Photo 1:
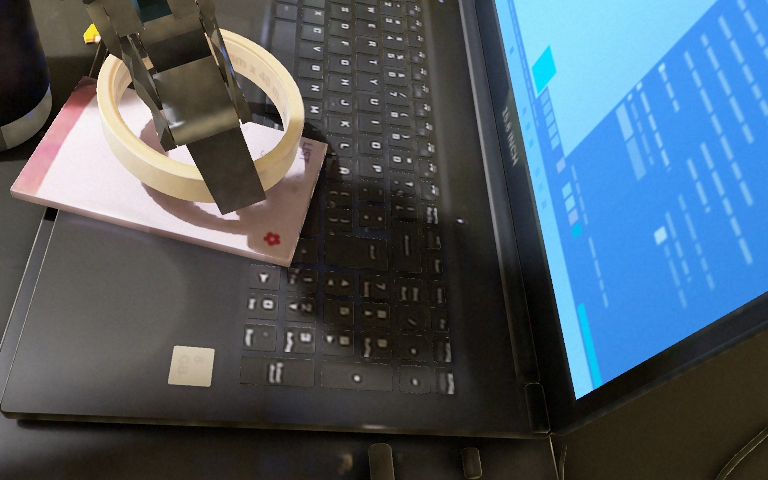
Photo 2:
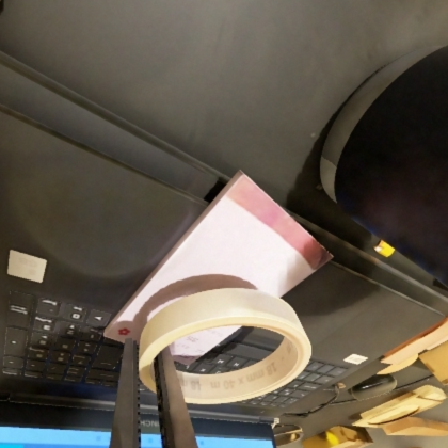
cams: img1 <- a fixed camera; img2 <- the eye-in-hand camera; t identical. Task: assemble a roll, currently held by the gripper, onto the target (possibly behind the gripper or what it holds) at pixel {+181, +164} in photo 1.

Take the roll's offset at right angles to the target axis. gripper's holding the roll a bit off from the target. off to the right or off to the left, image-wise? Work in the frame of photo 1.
to the right

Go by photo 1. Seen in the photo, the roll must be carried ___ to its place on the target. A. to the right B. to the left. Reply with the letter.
B

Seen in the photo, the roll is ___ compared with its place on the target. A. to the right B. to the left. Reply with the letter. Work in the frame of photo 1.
A

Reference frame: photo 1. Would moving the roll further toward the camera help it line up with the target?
Yes

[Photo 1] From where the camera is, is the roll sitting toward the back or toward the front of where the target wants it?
back

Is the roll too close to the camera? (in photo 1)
No.

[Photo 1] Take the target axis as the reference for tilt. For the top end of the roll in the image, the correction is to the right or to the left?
left

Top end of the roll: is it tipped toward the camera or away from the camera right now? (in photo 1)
toward

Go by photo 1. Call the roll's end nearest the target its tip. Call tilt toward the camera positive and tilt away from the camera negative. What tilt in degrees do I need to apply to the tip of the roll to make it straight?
+5°
